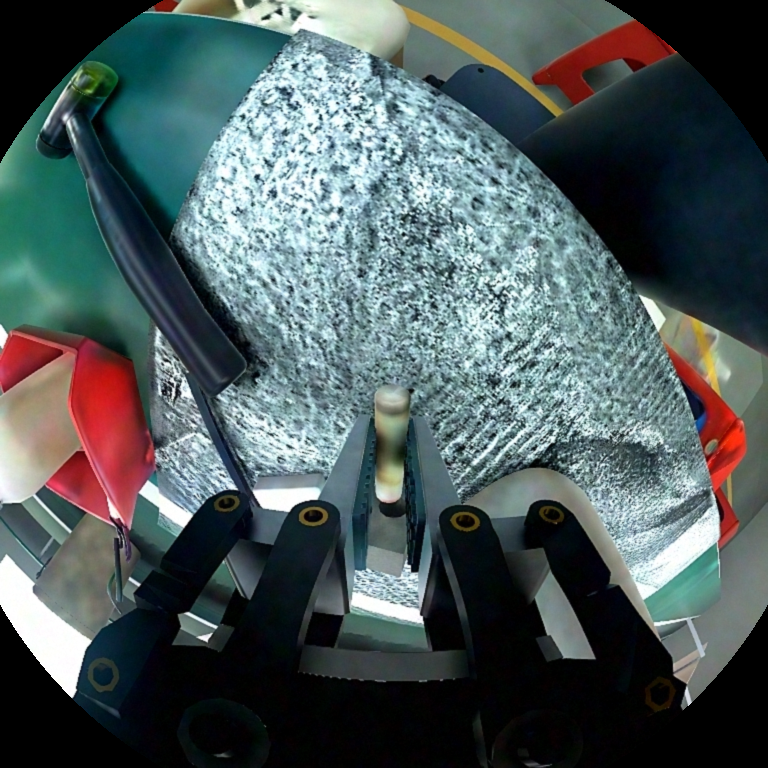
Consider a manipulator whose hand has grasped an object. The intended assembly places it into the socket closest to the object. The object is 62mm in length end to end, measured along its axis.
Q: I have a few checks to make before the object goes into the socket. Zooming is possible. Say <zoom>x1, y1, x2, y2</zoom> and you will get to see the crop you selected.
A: <zoom>310, 410, 460, 560</zoom>
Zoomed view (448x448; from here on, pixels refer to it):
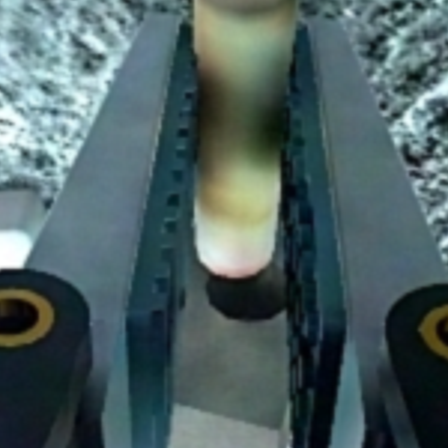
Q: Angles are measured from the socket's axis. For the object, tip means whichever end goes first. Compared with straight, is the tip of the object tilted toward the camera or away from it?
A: The tip is tilted 8.4° away from the camera.
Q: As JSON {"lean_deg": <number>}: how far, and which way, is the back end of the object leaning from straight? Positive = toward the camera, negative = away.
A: {"lean_deg": 8.4}
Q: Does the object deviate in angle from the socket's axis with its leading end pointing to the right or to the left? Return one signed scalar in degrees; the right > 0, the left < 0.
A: 0.0
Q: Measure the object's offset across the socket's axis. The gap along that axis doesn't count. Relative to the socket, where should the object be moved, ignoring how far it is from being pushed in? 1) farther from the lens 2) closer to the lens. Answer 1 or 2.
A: 2
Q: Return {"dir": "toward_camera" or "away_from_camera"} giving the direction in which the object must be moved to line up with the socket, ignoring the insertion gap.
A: {"dir": "toward_camera"}
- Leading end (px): (235, 249)
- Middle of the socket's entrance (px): (249, 288)
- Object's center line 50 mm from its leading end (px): (244, 24)
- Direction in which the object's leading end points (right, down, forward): [-0.01, 0.81, 0.58]
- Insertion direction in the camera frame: [-0.02, 0.89, 0.45]
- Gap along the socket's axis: 1.9 mm
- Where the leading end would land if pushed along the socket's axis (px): (234, 257)
